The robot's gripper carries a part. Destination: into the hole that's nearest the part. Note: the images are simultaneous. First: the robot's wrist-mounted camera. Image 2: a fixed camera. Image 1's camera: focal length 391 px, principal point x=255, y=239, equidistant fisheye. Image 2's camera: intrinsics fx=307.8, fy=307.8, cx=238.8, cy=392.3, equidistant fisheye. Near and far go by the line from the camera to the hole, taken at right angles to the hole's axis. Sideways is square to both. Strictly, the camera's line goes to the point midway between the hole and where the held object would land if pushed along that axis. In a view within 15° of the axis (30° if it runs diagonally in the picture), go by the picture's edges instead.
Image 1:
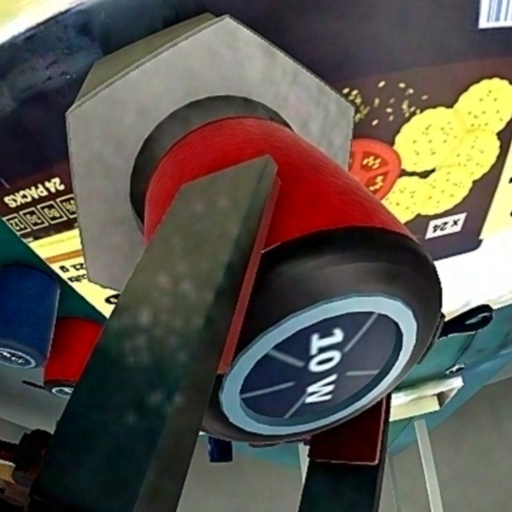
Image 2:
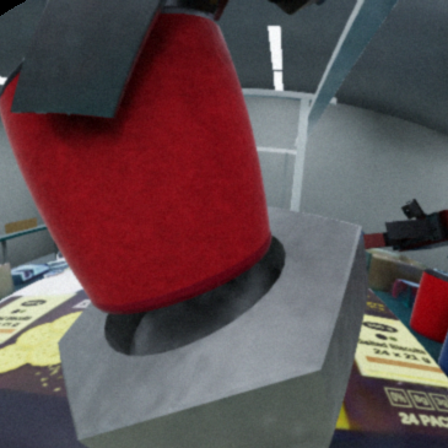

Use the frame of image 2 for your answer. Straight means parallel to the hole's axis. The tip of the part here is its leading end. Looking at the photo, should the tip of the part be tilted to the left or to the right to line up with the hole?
To the right.
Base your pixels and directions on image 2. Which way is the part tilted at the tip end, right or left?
Left
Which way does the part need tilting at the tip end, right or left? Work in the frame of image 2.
Right
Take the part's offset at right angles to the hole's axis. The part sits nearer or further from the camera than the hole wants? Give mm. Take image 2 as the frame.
Further, 5.0 mm.
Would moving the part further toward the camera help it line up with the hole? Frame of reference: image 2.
Yes
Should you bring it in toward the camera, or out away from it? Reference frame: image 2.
In toward the camera
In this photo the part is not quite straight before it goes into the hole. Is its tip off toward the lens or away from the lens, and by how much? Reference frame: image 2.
Toward the lens, 2°
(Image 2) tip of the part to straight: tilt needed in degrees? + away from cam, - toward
+2°
